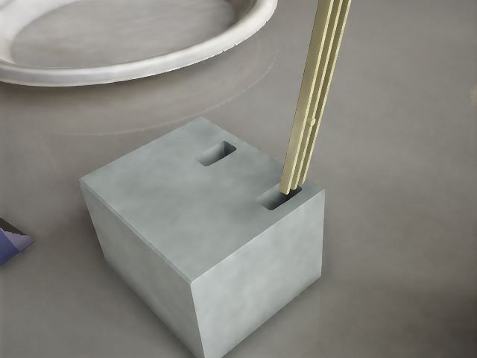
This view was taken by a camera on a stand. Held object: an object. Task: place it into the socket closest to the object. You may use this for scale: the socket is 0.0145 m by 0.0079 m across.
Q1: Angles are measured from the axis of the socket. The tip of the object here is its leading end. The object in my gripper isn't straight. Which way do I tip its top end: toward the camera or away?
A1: Toward the camera.
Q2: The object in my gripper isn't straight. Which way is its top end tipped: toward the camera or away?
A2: Away from the camera.
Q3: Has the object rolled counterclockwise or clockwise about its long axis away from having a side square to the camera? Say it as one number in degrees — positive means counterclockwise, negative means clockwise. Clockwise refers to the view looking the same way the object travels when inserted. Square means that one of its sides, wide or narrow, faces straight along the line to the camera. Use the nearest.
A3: -27
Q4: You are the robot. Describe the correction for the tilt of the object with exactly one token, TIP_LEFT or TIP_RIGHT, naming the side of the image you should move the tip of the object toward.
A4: TIP_RIGHT
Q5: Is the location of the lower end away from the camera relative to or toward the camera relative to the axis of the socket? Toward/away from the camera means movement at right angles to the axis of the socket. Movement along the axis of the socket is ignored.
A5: toward
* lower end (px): (291, 187)
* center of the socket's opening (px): (279, 194)
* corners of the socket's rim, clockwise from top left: (253, 199), (286, 178), (304, 189), (271, 211)
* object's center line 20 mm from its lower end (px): (306, 127)
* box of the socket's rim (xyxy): [253, 178, 304, 211]
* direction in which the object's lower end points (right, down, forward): [-0.14, 0.81, 0.57]
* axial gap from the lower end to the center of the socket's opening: 8 mm
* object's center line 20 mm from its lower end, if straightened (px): (290, 130)
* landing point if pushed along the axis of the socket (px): (291, 206)
